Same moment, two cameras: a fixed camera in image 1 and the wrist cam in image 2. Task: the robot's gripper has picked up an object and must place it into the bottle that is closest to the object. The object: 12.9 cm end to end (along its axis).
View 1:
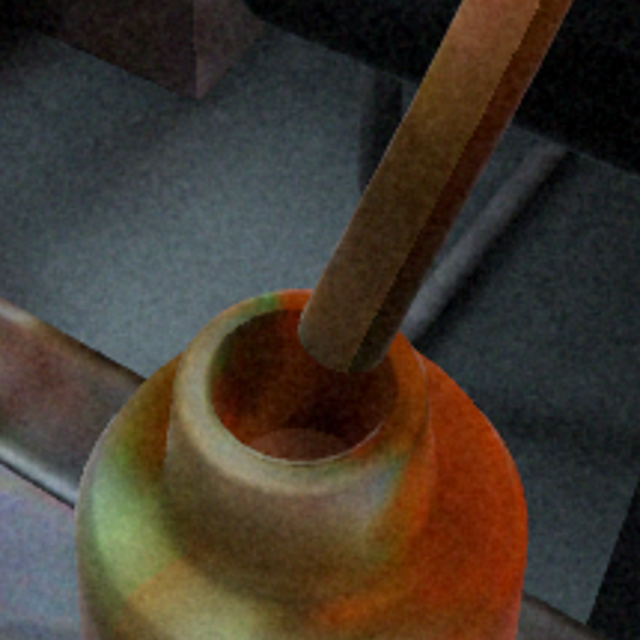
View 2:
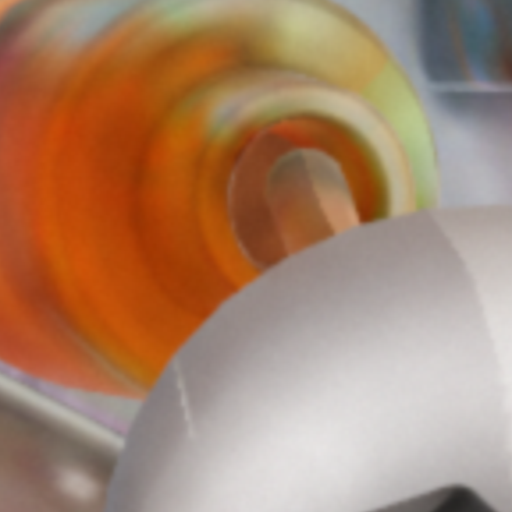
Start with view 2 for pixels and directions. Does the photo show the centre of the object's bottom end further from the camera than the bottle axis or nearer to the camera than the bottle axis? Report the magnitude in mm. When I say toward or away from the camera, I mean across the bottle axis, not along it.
3.0 mm nearer
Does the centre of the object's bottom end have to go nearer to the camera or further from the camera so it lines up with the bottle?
Further
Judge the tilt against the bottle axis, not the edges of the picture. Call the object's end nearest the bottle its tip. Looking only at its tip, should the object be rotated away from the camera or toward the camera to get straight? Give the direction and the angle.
Toward the camera, 12.8°
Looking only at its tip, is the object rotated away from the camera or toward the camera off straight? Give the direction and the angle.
Away from the camera, 12.8°
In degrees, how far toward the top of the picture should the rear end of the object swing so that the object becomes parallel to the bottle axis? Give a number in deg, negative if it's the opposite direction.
+10.7
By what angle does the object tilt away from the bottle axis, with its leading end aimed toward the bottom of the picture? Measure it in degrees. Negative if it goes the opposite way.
-10.7
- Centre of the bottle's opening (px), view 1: (300, 383)
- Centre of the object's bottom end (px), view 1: (338, 346)
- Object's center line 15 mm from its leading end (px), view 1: (401, 190)
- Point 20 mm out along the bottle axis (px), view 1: (304, 210)
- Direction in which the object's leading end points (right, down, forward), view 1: [-0.14, 0.62, 0.77]
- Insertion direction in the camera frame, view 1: [0.12, 0.52, 0.85]
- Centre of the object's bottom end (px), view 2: (304, 186)
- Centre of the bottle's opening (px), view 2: (309, 201)
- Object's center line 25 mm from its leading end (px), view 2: (335, 250)
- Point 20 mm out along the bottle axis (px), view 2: (392, 208)
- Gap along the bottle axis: 7.0 mm
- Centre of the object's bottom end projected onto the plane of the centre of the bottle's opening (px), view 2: (277, 184)
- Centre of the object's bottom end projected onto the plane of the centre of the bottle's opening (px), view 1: (335, 401)
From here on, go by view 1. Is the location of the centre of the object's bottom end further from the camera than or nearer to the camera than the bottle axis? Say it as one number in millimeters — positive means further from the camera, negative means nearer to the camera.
-1.7
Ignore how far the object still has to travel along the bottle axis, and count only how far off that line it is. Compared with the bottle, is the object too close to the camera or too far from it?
Too close
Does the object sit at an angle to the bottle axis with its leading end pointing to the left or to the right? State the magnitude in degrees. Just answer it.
14.0 deg left
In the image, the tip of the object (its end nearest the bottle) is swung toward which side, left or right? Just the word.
left
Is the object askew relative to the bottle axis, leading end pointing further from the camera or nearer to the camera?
Nearer
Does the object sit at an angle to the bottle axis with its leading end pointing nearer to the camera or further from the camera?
Nearer
